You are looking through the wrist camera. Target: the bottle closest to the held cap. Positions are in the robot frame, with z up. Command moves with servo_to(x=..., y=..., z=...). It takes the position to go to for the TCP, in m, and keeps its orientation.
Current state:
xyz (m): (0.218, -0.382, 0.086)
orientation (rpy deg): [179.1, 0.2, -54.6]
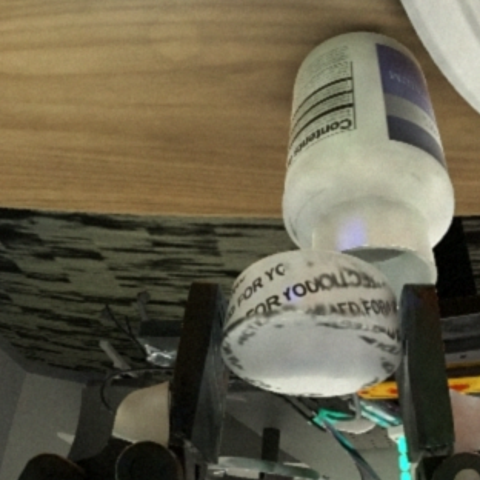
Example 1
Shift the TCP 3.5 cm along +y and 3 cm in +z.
servo_to(x=0.218, y=-0.347, z=0.116)

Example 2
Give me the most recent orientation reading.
[179.1, 0.2, -54.6]
